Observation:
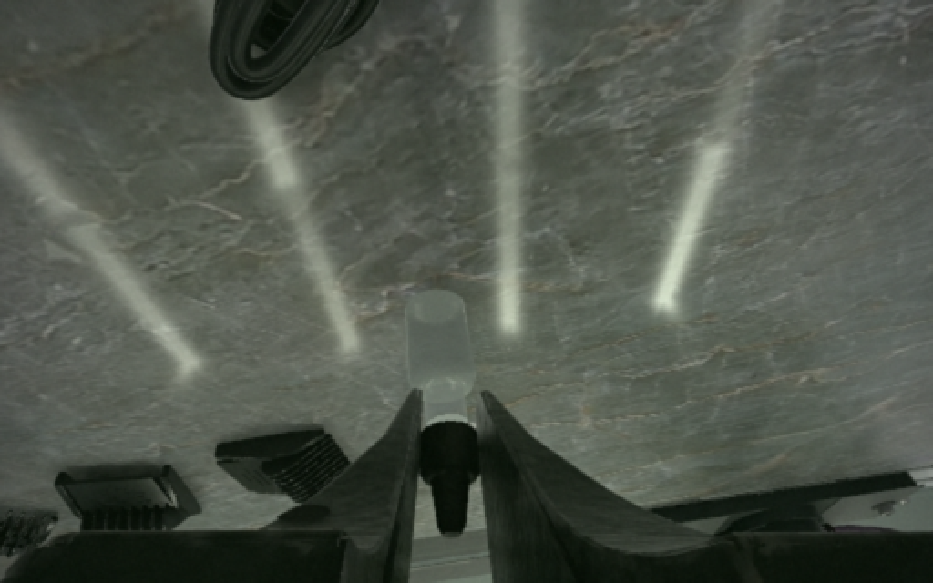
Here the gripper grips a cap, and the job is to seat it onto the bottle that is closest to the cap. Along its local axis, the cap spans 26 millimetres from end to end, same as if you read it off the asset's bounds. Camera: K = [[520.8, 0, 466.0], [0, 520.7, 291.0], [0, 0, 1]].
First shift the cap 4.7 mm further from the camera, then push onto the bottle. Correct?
Not yet. Tilt the cap's back end 4° to the right, pivoting on its leading end. Then make that move, and push it straight on.
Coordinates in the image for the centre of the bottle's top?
x=447, y=424
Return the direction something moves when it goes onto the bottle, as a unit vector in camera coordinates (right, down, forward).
[-0.12, -0.74, 0.66]
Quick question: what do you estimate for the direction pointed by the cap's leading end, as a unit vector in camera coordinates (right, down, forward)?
[-0.05, -0.74, 0.68]
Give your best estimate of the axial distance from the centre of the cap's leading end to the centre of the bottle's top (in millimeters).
5.4 mm
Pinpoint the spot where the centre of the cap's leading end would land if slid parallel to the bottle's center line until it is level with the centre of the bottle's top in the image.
x=446, y=416
